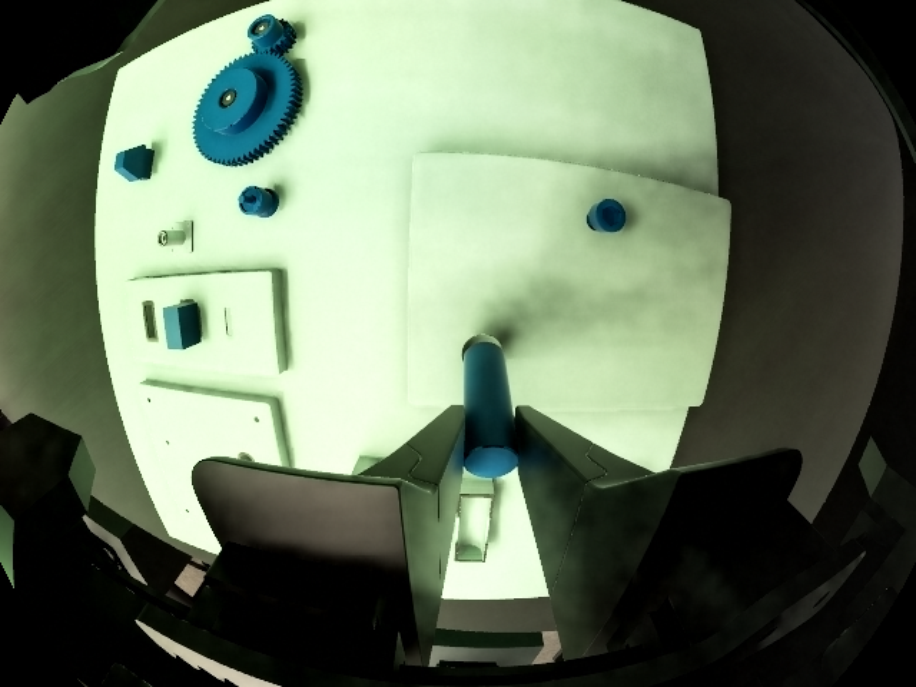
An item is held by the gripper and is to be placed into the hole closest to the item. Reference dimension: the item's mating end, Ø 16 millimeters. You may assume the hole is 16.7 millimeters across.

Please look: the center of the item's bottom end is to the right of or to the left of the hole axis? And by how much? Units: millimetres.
right, 0.4 mm

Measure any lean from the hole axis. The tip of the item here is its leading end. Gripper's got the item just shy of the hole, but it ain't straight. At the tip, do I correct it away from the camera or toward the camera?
Away

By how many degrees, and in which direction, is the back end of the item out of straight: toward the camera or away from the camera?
19°, away from the camera

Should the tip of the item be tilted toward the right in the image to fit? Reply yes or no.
no

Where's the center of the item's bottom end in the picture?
(484, 358)

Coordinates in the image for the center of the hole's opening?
(482, 354)

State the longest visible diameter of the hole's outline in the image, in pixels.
41 px

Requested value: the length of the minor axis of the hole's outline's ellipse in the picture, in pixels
39 px

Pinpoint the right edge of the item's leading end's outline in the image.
(504, 354)

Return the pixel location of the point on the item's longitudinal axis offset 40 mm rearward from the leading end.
(489, 438)

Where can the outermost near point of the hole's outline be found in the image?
(478, 334)

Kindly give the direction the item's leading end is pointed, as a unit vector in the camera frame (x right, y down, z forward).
[0.02, -0.56, 0.82]

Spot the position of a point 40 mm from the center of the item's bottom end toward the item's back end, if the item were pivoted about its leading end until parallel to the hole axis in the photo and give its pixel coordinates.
(493, 401)

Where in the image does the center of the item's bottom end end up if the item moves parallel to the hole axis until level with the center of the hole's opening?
(482, 351)

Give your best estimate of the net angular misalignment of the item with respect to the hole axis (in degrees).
19°
